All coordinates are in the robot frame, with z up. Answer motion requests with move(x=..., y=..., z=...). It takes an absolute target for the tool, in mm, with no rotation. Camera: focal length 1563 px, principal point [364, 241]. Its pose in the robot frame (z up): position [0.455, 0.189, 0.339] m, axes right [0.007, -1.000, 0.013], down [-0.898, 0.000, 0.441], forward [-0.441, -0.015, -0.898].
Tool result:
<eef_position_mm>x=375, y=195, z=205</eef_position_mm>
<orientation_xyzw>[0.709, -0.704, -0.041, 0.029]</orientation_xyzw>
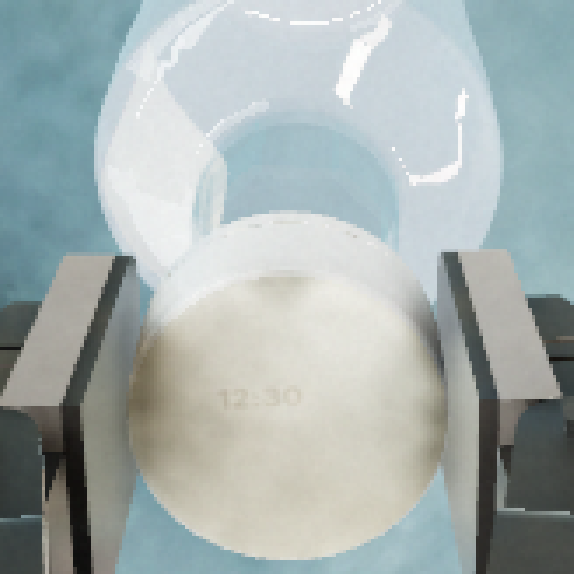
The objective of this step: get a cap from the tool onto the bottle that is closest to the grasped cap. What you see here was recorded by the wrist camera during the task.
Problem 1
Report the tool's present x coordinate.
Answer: 375
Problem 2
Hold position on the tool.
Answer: move(x=375, y=195, z=205)
